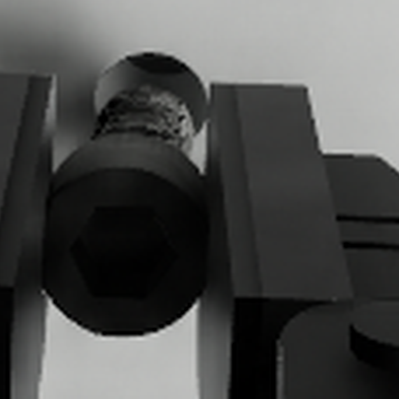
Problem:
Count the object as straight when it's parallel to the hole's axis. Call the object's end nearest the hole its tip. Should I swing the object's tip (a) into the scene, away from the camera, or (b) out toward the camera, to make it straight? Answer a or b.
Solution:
b

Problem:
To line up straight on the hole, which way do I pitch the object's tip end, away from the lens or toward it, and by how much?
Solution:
Toward the lens, 12°

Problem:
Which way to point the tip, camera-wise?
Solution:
Toward the camera.

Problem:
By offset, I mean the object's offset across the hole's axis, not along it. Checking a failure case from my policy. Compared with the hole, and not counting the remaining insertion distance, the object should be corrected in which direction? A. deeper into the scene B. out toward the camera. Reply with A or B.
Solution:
B

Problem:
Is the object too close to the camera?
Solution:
No.
